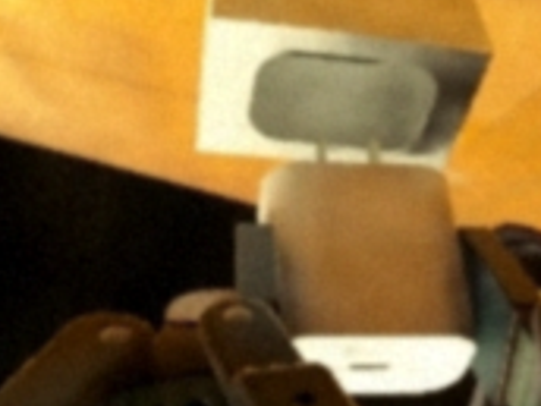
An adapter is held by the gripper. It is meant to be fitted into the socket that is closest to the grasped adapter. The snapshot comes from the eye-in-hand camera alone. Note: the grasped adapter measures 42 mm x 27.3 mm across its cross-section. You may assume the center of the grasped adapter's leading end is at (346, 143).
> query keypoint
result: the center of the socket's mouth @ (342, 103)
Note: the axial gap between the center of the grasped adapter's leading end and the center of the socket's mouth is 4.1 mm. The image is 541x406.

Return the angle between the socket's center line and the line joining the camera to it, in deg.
42
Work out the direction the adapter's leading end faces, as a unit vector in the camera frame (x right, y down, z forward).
[-0.02, -0.85, 0.52]
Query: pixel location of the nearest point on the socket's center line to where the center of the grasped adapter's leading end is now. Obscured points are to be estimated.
(343, 115)
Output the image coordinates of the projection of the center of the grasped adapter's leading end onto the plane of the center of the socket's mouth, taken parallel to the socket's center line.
(344, 132)
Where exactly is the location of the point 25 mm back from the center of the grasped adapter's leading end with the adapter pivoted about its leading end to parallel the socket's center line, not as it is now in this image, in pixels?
(355, 225)
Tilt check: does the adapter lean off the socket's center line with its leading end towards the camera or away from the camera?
Towards
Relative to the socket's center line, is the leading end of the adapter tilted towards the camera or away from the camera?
Towards
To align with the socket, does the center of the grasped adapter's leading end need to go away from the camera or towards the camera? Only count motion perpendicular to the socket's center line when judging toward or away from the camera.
Towards
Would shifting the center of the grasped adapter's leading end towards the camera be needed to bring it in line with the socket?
Yes
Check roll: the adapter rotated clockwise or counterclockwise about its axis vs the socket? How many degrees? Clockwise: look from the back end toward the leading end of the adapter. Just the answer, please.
4° counterclockwise
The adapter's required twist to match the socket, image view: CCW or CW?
CW
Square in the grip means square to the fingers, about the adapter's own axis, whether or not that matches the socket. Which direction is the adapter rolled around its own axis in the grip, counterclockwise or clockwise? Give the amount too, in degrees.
1° clockwise
